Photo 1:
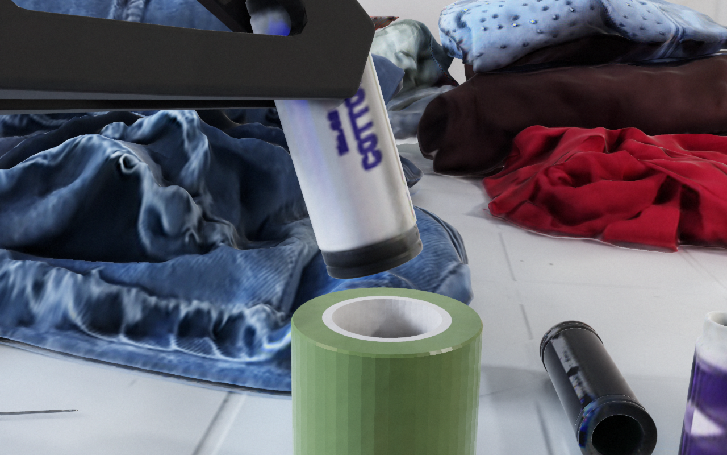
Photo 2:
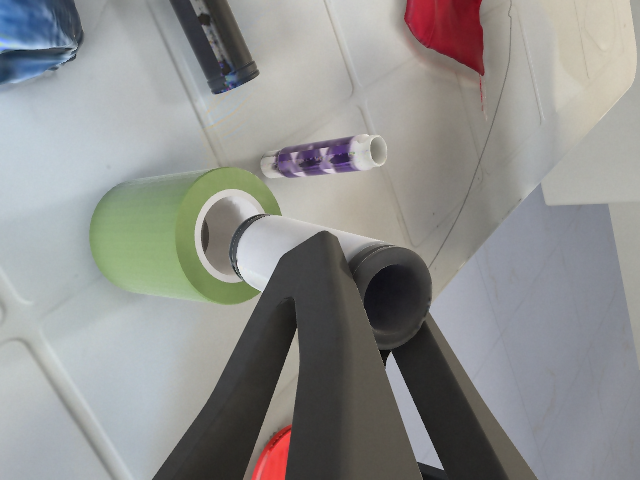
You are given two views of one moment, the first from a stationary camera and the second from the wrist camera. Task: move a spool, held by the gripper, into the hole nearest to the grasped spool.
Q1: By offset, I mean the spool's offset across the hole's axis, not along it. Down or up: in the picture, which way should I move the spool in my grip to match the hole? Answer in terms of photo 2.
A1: up
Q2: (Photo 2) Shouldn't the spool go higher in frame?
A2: Yes
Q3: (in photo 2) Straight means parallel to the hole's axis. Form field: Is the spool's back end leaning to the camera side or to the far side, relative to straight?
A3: The back end leans 14° to the camera side.
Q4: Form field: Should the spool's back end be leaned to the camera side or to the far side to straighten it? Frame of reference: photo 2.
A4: The back end should be leaned 14° to the far side.
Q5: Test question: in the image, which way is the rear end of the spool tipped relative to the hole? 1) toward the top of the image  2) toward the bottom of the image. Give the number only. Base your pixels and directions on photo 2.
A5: 2
